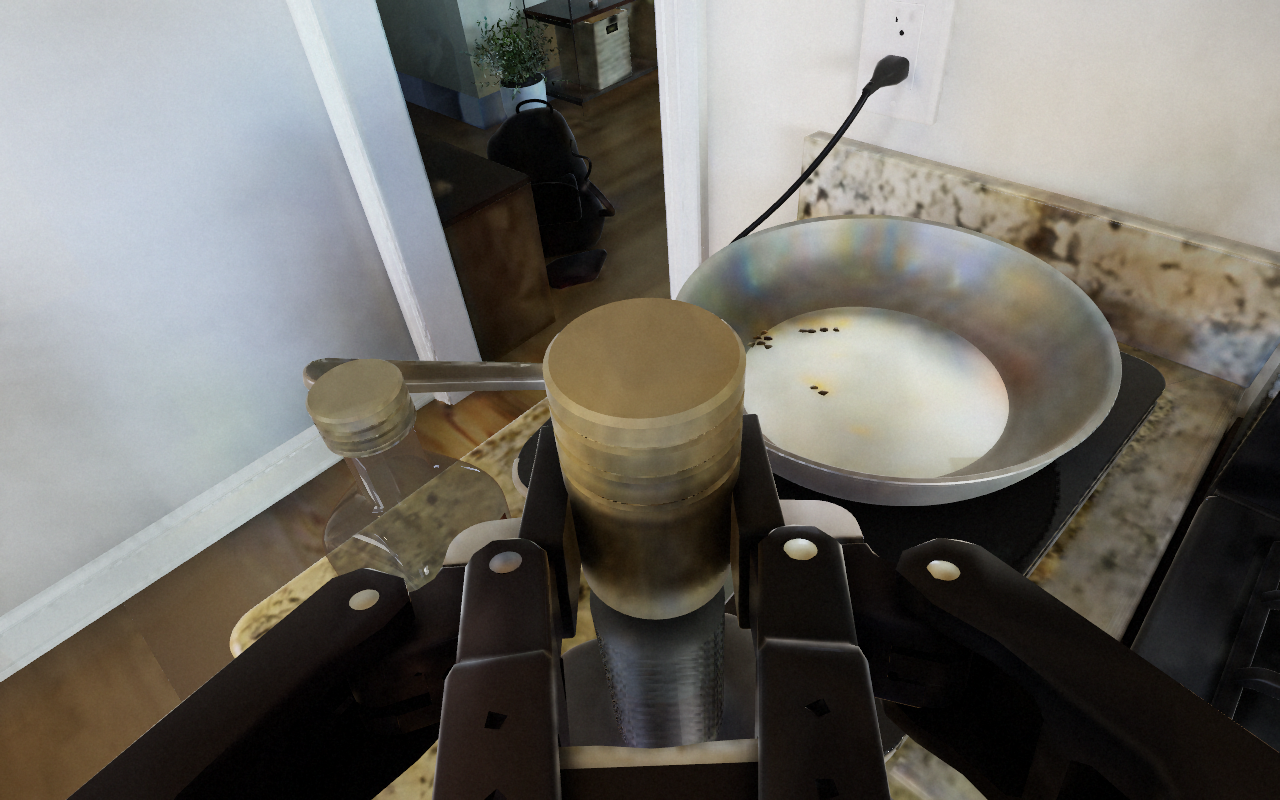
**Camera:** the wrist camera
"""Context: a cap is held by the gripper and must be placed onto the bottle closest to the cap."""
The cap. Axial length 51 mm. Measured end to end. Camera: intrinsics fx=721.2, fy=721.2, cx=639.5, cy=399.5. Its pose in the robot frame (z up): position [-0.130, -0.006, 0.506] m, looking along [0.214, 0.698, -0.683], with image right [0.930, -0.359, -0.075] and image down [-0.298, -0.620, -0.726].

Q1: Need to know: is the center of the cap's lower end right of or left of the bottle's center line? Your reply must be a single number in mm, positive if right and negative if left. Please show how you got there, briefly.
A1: Leading end at (656, 552), bottle at (656, 594)
Gap along the axis ≈ 14.7 mm
Pushed straight on, it lands at (660, 592)
Its miss has a component of 4.0 px right
Scale that way ≈ 4.69 px/mm
Offset = 4.0 / 4.69 = 0.9 mm
Final answer: 0.9

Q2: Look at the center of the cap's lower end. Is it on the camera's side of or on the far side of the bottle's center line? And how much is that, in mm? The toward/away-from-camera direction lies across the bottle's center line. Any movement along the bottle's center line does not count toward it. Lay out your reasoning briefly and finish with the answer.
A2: Leading end at (656, 552), bottle at (656, 594)
Gap along the axis ≈ 14.7 mm
Pushed straight on, it lands at (660, 592)
Its miss has a component of 1.5 px away from the camera
Scale that way ≈ 4.13 px/mm
Offset = 1.5 / 4.13 = 0.4 mm
Final answer: Far side, 0.4 mm

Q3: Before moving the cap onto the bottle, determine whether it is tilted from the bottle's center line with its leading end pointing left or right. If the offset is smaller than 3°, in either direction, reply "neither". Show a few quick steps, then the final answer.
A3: Leading end at (656, 552)
50 mm back along its center line: (643, 357)
If it were straight, that would be at (636, 361)
The difference has a component of 7.3 px right
At about 6.56 px/mm, that's 7.3 / 6.56 = 1.1 mm
Its top leans asin(1.1 / 50) = 1° that way, so its leading end points left
Final answer: neither

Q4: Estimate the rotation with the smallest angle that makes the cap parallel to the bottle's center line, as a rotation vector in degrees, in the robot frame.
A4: [0, -1, 0]

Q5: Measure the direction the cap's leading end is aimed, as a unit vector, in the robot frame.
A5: [-0.03, -0.01, -1.00]

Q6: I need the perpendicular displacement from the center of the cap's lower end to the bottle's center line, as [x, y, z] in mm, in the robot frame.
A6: [-0.9, -0.1, 0.0]

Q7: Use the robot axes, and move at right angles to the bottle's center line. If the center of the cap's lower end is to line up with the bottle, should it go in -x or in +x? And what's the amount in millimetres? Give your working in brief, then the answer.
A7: Move right ≈ -0.8 mm, along [0.96, -0.29, 0.00]
Move away from the camera ≈ -0.4 mm, along [0.29, 0.96, 0.00]
x: -0.8 × 0.96 + -0.4 × 0.29 = -0.9 mm
Final answer: -x, 0.9 mm

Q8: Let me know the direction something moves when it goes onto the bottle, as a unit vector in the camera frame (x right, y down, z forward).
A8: [0.07, 0.73, 0.68]

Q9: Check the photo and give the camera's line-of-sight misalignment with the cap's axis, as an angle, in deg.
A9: 36°

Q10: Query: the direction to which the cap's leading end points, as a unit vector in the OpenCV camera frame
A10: [0.05, 0.74, 0.67]
